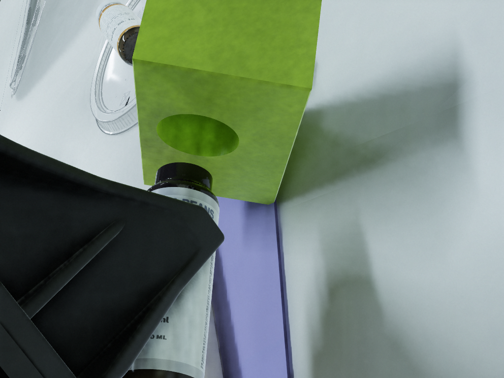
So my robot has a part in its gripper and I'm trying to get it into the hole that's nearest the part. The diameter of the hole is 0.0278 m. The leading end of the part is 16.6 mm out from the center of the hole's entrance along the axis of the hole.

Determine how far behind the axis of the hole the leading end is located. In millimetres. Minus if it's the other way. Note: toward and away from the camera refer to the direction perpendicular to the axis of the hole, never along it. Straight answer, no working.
-1
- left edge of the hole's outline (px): x=156, y=128
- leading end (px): x=184, y=178
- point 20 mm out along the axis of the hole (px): x=187, y=190
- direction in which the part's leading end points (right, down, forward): [0.05, -0.85, 0.53]
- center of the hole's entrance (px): x=197, y=136
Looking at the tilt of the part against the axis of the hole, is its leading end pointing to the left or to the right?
left
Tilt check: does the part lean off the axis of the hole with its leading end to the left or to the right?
left
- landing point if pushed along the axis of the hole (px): x=193, y=133
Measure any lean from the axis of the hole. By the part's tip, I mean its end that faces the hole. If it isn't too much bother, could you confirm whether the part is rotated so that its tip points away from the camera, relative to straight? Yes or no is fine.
Yes
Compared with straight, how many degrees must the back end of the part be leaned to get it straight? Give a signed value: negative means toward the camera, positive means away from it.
+7°
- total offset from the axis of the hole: 2 mm
